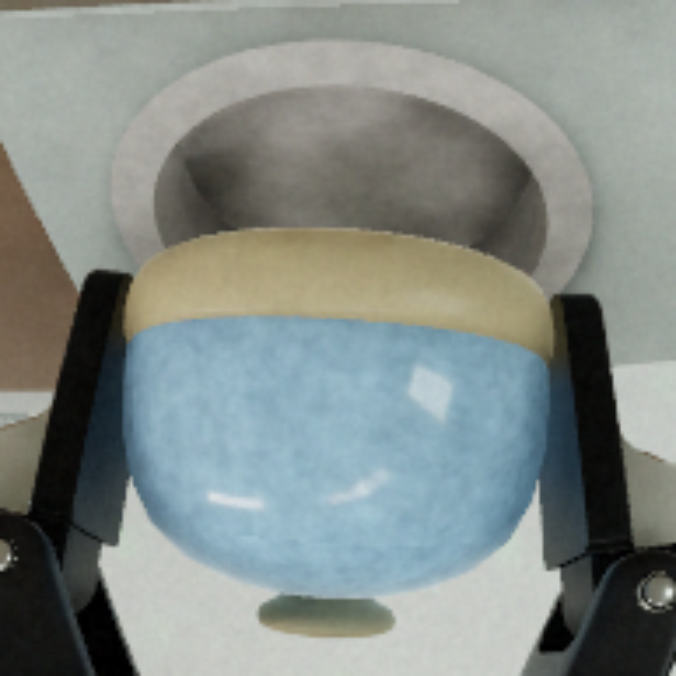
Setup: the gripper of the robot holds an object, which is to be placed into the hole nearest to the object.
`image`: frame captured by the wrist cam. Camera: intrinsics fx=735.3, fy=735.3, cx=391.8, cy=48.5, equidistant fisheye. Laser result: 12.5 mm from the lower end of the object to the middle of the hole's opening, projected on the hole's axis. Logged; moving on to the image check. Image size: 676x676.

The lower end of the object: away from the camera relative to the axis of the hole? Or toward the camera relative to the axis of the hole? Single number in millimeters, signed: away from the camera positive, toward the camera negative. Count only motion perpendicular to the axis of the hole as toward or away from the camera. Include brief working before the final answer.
Leading end at (340, 302), hole at (348, 241)
Gap along the axis ≈ 12.5 mm
Pushed straight in, it lands at (345, 242)
Its miss has a component of 0.7 px away from the camera
Scale that way ≈ 3.77 px/mm
Offset = 0.7 / 3.77 = 0.2 mm
Answer: 0.2

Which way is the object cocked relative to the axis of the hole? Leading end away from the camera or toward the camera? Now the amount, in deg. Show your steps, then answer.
If it were straight, the object would be seen about 55° from end-on
It's seen about 72° from end-on
Its rear end leans 72 - 55 = 17° away from the camera, so its leading end points toward the camera
Answer: toward, 17°

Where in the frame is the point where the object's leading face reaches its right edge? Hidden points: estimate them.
(536, 308)

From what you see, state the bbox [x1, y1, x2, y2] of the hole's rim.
[153, 85, 546, 345]

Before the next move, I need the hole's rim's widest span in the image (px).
395 px

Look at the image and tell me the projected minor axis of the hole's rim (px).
257 px

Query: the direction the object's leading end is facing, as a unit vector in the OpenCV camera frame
[0.02, -0.79, 0.61]

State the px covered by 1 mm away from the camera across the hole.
3.8

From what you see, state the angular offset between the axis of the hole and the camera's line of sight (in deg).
50°

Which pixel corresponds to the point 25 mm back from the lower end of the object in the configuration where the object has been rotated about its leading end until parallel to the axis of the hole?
(328, 447)

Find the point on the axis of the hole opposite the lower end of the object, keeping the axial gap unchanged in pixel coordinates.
(343, 302)
